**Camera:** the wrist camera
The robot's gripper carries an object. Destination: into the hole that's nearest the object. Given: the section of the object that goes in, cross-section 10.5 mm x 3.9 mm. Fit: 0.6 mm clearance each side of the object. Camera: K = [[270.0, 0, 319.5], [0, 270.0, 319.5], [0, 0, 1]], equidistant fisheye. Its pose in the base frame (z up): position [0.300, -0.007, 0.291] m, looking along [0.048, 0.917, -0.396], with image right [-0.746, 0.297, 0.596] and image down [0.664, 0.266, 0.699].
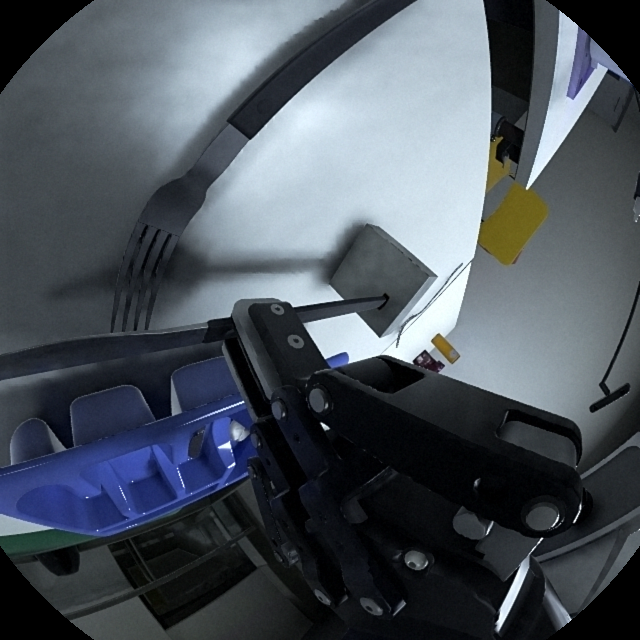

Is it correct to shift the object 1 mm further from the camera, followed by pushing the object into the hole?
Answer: Not yet. That move goes the wrong way. Tilt the object's tail end 4° nearer to the camera, pivoting on its leading end. Roll it 13° anticlockwise, as seen from its tail end. Move the object 1 mm nearer to the camera. Then slide it straight in.
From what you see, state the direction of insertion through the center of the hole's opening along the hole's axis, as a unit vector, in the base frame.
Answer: [-0.55, 0.84, 0.00]
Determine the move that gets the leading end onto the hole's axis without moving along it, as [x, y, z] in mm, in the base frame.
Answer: [-0.3, -0.2, 0.4]
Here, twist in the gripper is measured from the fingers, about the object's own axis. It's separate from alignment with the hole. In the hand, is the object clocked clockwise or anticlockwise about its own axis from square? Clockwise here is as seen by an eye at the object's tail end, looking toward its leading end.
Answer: Clockwise
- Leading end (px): (381, 302)
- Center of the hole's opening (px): (382, 301)
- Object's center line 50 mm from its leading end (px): (326, 311)
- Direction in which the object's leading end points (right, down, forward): [0.71, -0.14, 0.69]
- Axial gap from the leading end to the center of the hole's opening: 1 mm
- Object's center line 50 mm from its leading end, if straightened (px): (332, 311)
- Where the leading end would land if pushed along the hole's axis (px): (381, 301)
